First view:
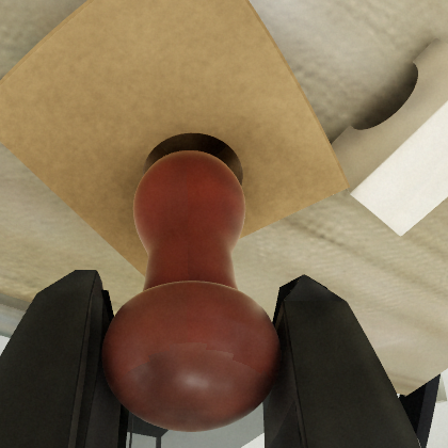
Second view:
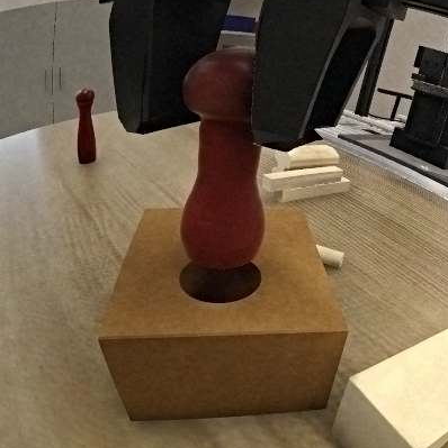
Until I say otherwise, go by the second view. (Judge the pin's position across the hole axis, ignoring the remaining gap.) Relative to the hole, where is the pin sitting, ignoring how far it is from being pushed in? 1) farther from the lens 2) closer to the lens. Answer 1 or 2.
1

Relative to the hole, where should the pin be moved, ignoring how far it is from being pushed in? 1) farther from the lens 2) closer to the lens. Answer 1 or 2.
2

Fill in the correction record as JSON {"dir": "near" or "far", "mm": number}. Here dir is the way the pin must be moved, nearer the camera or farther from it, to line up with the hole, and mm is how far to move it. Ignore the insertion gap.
{"dir": "near", "mm": 1.9}
